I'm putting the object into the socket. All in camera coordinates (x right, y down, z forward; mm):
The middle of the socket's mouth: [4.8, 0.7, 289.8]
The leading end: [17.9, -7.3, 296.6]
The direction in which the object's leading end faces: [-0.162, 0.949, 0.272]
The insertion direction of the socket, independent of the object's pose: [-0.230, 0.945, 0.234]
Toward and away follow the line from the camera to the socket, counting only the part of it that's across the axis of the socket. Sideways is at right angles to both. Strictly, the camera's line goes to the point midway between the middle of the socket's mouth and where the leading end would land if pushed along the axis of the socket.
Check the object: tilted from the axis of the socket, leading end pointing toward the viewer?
no

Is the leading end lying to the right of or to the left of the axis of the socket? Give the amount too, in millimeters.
10.5 mm right

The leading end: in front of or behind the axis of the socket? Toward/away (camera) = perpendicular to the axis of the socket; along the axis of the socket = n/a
behind

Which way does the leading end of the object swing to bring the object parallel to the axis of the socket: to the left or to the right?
left
